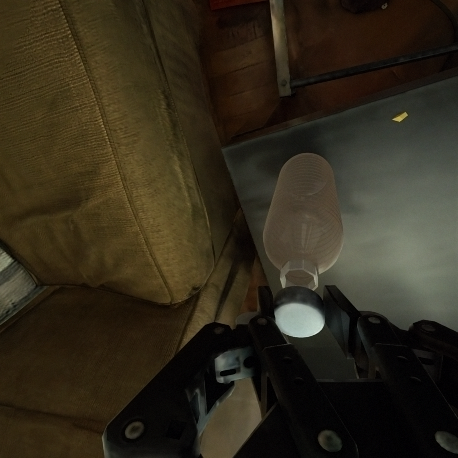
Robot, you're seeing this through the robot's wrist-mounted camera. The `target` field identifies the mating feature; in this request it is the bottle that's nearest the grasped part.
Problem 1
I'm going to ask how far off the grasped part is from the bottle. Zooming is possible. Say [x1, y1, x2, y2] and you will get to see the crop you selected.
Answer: [250, 250, 350, 350]
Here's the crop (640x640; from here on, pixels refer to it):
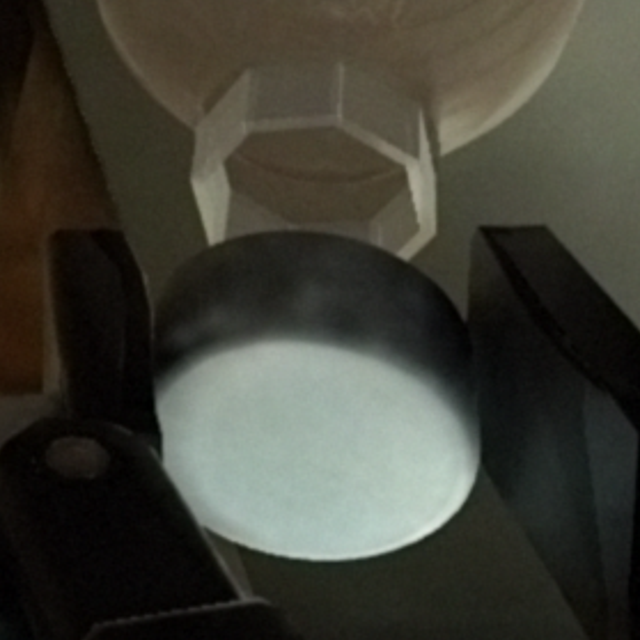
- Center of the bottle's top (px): x=311, y=206
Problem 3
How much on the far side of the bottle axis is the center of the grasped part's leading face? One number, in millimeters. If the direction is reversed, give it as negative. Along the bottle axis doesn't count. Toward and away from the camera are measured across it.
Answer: 1.9
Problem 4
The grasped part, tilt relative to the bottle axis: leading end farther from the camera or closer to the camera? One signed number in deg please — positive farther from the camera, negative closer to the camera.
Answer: 0
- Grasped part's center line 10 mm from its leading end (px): x=301, y=429
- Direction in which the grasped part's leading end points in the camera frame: [0.23, -0.51, 0.83]
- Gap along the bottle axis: 17.6 mm
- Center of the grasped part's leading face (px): x=304, y=347
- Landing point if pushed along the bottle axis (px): x=310, y=220
